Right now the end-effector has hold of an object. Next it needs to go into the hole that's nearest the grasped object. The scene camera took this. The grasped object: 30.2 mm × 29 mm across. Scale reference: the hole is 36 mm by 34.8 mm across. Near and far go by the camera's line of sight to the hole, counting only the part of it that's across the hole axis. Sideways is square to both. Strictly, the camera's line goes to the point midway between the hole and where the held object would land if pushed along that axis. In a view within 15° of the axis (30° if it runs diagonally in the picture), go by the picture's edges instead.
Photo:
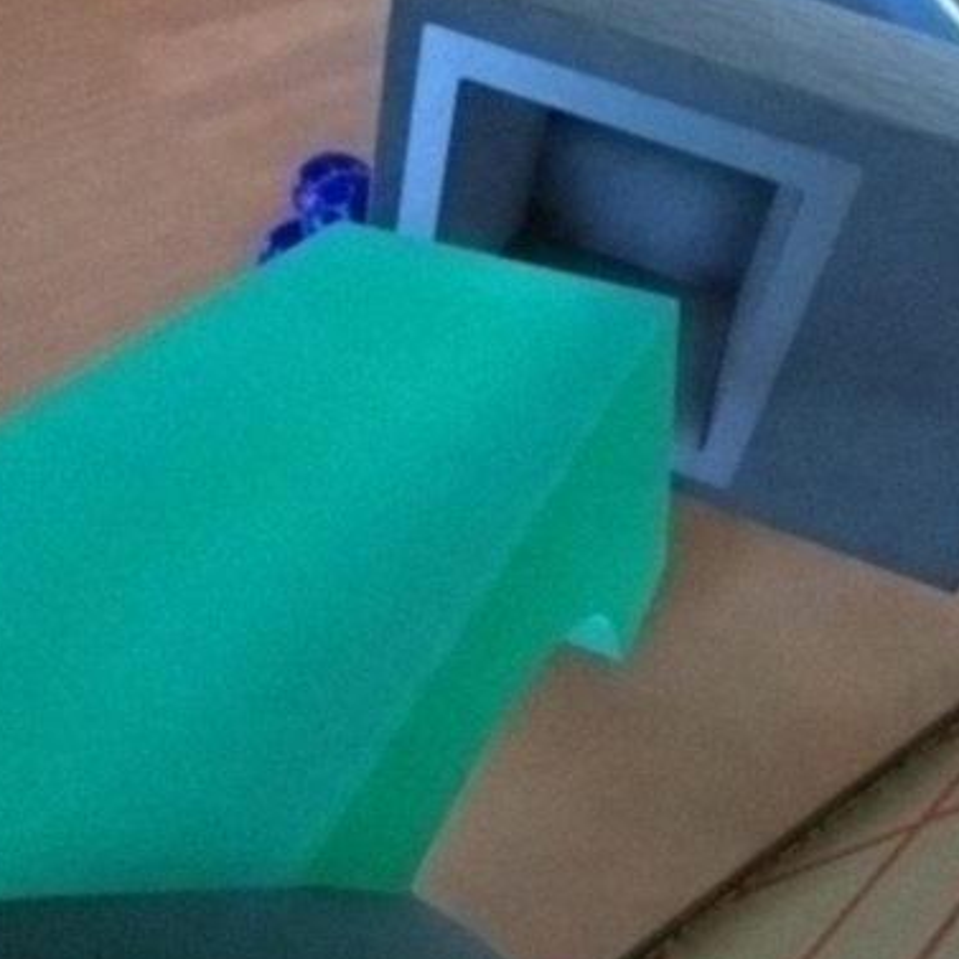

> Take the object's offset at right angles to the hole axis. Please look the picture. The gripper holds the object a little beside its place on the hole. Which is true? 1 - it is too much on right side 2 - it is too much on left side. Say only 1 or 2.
2
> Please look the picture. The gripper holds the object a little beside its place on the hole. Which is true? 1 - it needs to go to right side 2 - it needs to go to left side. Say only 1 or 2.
1
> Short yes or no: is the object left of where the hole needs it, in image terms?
Yes
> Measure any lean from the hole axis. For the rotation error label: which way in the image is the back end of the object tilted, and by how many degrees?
Left, 7°
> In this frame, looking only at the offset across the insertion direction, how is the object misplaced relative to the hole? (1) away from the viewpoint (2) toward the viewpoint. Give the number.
1
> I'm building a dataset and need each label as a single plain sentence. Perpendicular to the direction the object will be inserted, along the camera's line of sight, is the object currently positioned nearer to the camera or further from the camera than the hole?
It is positioned further from the camera.
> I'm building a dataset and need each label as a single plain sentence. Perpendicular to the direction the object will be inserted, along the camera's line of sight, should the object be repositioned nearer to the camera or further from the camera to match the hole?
It should be repositioned nearer to the camera.
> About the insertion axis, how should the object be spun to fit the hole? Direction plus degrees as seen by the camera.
CW 13°
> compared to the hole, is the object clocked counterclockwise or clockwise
counterclockwise
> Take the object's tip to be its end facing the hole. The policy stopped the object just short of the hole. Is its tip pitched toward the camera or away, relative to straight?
Its tip is pitched toward the camera.
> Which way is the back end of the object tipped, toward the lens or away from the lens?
Away from the lens
